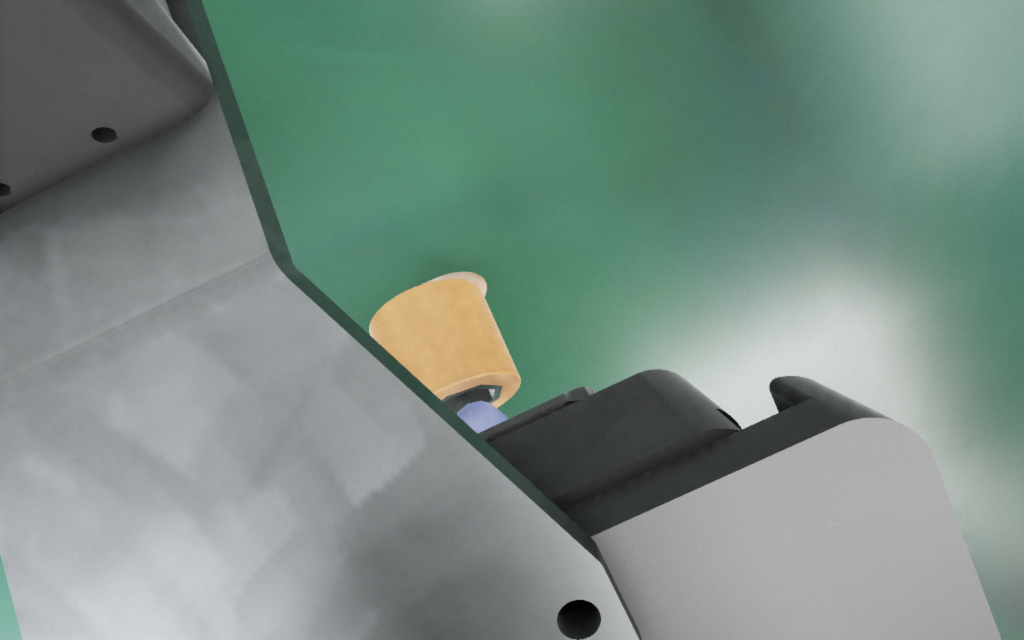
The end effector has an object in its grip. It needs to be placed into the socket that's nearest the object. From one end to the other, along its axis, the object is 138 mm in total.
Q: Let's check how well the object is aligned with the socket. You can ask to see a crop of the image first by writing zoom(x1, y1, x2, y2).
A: zoom(370, 320, 530, 480)
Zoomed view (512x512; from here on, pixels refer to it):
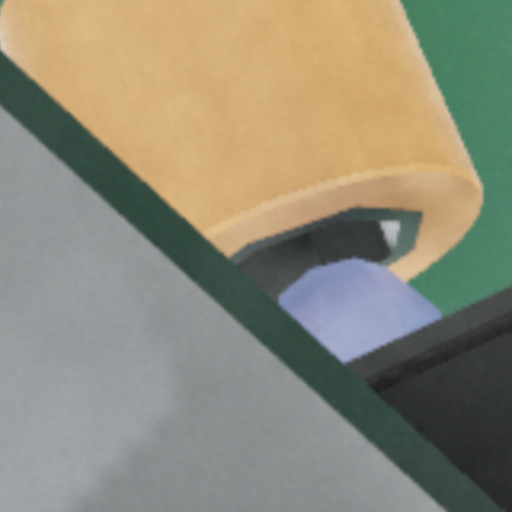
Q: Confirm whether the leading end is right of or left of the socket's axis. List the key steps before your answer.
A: Leading end at (333, 293), socket at (297, 273)
Gap along the axis ≈ 3.4 mm
Pushed straight in, it lands at (319, 257)
Its miss has a component of 26.3 px right
Scale that way ≈ 11.75 px/mm
Offset = 26.3 / 11.75 = 2.2 mm
Final answer: right
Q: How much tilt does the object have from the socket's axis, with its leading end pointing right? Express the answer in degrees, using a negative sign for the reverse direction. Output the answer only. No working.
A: 3
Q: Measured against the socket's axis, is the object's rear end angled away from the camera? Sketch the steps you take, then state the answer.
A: If it were straight, the object would be seen about 73° from end-on
It's seen about 59° from end-on
Its rear end leans 73 - 59 = 14° towards the camera, so its leading end points away from the camera
Final answer: no
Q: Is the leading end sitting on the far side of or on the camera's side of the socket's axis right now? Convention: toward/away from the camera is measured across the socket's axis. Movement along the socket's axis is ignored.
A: camera's side
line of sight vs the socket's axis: 72°
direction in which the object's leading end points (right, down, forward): [-0.31, -0.72, 0.61]
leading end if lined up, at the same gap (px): (311, 308)
